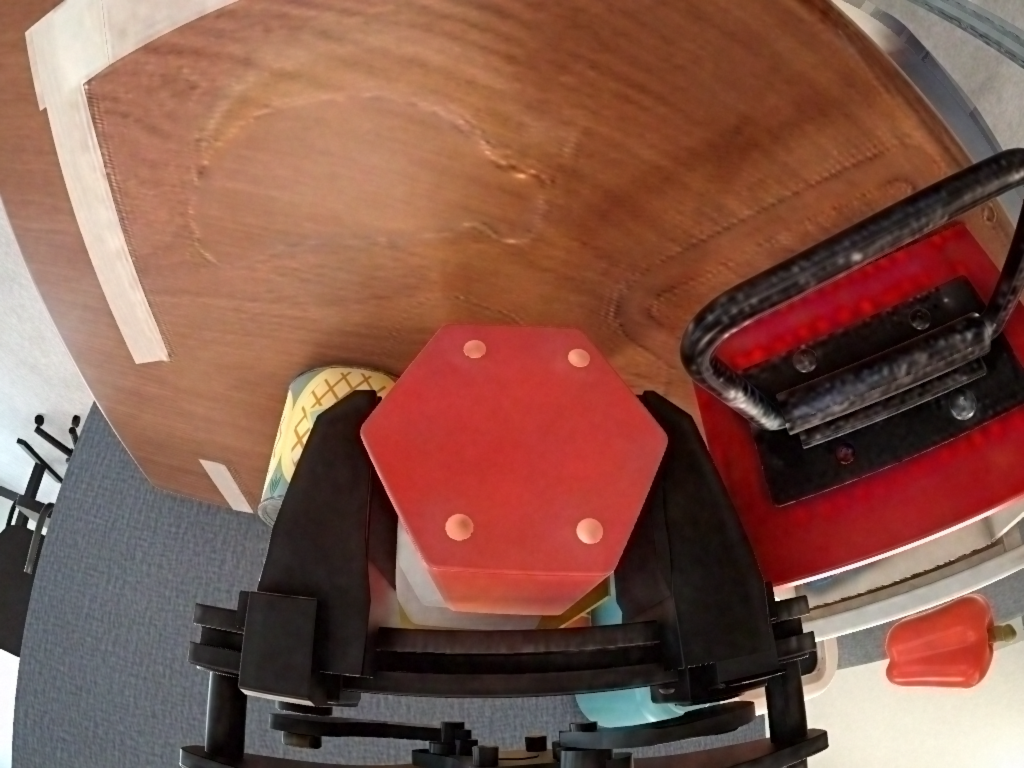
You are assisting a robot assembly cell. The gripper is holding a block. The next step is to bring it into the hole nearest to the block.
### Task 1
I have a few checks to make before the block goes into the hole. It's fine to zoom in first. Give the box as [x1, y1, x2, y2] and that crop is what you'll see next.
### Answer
[270, 368, 670, 768]
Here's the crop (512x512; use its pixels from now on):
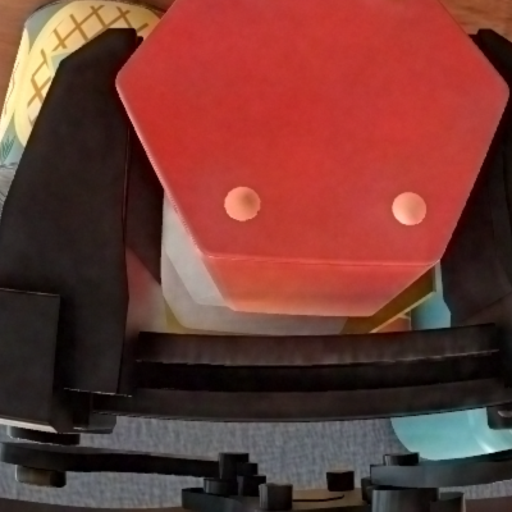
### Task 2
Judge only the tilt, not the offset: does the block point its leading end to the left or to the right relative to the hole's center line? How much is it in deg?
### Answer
Left, 10°
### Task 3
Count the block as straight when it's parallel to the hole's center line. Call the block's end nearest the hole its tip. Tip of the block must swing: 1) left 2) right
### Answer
2
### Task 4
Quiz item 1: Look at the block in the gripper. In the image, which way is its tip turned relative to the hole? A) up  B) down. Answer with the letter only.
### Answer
B
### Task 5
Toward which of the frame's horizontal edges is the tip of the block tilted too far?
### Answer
Toward the bottom edge
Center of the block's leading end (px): (300, 201)
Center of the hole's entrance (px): (255, 202)
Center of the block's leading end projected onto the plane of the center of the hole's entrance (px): (306, 204)
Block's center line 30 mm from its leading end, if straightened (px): (266, 181)
